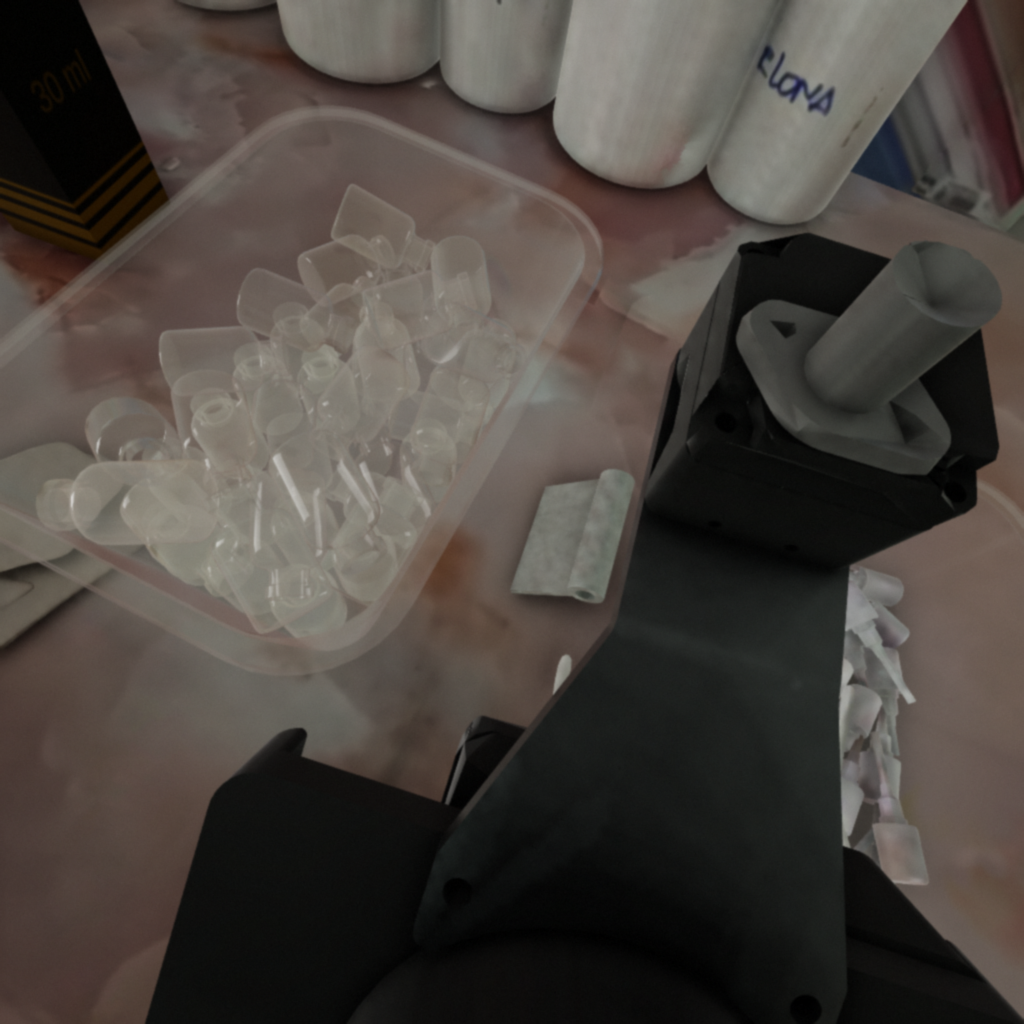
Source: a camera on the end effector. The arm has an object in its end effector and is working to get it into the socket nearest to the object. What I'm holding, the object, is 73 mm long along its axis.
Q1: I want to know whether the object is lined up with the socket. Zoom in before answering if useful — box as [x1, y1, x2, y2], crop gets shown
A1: [510, 580, 640, 710]
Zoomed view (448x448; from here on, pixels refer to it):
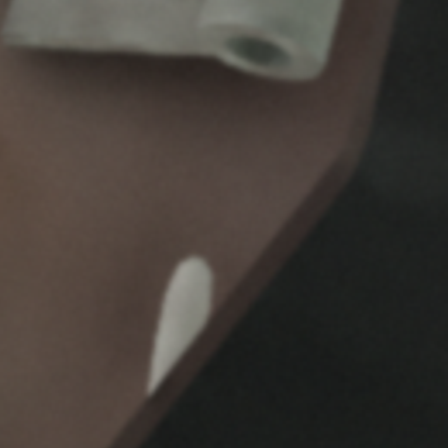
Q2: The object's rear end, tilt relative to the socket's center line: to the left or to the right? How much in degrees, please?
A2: right, 2°
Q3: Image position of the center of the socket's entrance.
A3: (259, 52)
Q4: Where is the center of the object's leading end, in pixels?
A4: (198, 259)
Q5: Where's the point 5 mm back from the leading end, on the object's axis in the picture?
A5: (185, 312)
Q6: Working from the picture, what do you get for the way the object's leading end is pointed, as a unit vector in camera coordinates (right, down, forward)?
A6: [0.28, -0.86, 0.42]
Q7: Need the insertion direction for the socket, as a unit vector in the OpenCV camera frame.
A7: [0.31, -0.84, 0.44]
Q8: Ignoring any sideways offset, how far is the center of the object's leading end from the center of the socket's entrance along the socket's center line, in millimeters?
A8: 21 mm
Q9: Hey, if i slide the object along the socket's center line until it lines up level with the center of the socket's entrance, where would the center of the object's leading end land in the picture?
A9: (256, 51)
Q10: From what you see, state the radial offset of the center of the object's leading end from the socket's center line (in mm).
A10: 0 mm
